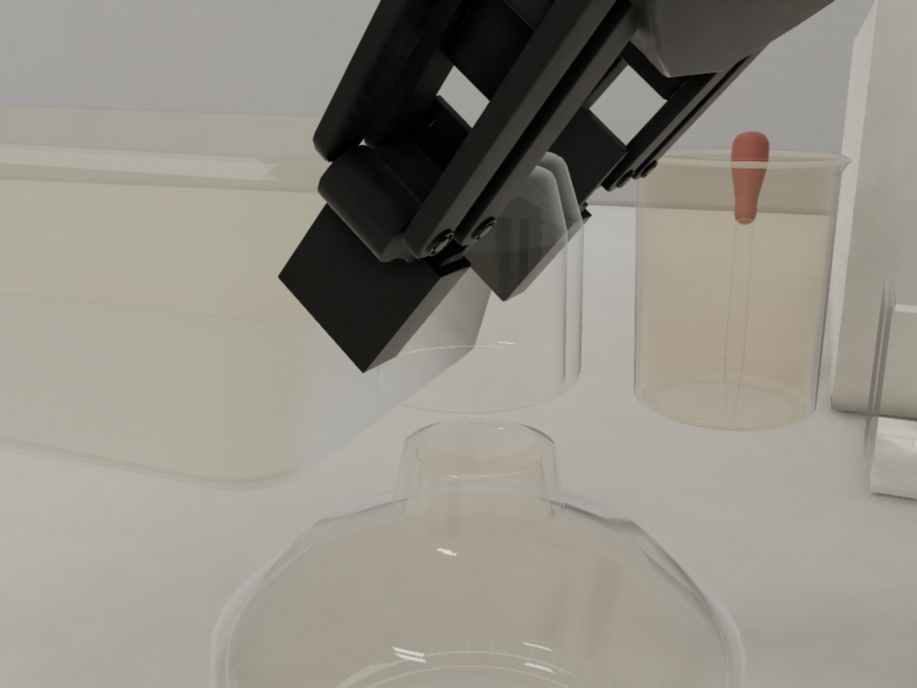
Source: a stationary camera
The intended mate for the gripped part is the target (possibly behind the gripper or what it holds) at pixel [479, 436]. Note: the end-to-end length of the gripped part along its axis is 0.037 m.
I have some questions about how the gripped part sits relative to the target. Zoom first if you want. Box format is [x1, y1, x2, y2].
[320, 150, 710, 540]
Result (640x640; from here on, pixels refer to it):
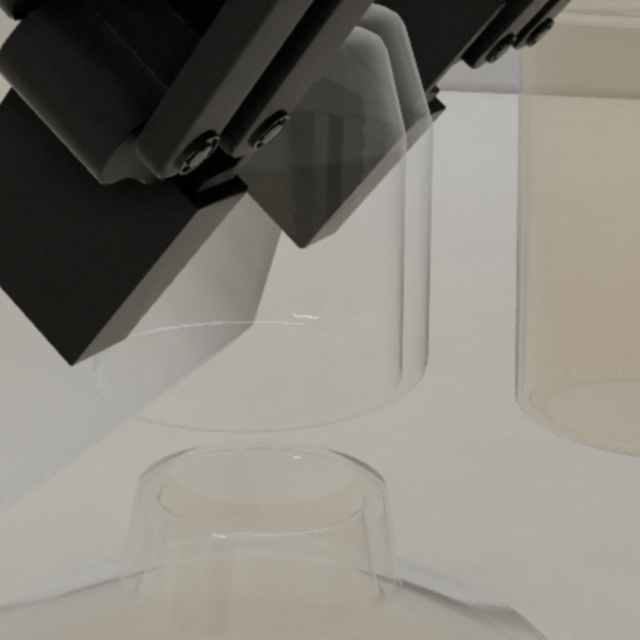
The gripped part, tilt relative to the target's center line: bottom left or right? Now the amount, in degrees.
1 deg right
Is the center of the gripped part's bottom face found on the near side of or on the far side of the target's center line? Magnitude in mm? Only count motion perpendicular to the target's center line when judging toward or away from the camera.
2 mm to the near side
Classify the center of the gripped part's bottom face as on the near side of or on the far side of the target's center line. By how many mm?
2 mm to the near side
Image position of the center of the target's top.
(261, 470)
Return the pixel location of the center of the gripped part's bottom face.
(248, 377)
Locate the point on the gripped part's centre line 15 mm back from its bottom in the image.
(245, 224)
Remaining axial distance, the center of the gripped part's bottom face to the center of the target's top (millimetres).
10 mm
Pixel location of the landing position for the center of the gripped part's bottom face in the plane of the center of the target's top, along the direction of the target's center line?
(248, 476)
